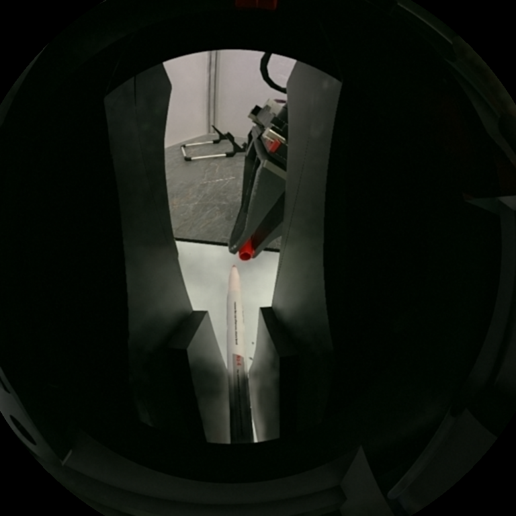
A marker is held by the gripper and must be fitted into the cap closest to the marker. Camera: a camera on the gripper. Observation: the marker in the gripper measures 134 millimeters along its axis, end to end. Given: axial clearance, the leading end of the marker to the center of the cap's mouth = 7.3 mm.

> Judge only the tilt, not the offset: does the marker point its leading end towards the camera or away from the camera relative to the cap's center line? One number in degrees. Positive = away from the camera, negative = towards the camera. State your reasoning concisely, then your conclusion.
If it were straight, the marker would be seen about 49° from end-on
It's seen about 37° from end-on
Its back end leans 49 - 37 = 12° towards the camera, so its leading end points away from the camera
So: +12

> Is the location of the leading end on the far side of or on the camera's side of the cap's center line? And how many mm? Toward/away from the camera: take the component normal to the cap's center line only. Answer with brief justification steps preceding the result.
Leading end at (234, 265), cap at (245, 256)
Gap along the axis ≈ 7.3 mm
Pushed straight in, it lands at (233, 258)
Its miss has a component of 1.7 px away from the camera
Scale that way ≈ 0.87 px/mm
Offset = 1.7 / 0.87 = 2.0 mm
So: Far side, 2.0 mm
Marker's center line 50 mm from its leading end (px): (235, 316)
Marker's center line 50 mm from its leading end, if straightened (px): (235, 324)
